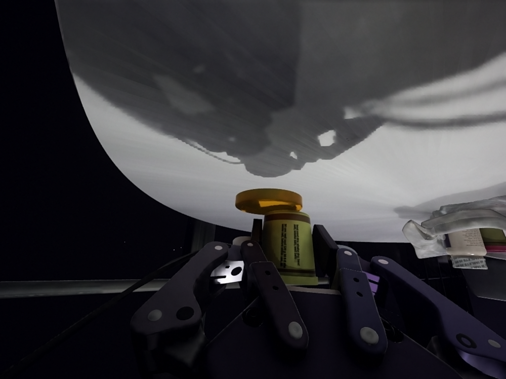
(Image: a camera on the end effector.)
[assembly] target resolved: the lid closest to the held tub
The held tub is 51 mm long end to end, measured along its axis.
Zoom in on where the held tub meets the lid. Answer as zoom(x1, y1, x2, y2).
zoom(190, 160, 350, 320)
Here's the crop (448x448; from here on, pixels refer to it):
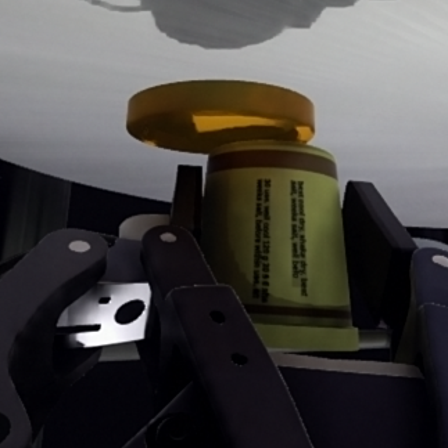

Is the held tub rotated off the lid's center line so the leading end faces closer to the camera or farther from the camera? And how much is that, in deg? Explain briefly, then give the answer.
If it were straight, the held tub would be seen about 78° from end-on
It's seen about 76° from end-on
Its tail end leans 78 - 76 = 2° closer to the camera, so its leading end points farther from the camera
=> farther, 2 degrees

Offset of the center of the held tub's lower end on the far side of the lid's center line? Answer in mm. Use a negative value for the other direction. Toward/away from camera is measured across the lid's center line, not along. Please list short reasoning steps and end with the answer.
Leading end at (270, 155), lid at (219, 135)
Gap along the axis ≈ 0.8 mm
Pushed straight in, it lands at (270, 152)
Its miss has a component of 15.7 px farther from the camera
Scale that way ≈ 0.81 px/mm
Offset = 15.7 / 0.81 = 19.4 mm
=> 19.4

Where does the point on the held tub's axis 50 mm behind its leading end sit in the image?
(269, 338)

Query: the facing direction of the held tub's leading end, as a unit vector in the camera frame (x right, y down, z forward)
[0.07, -0.93, 0.36]
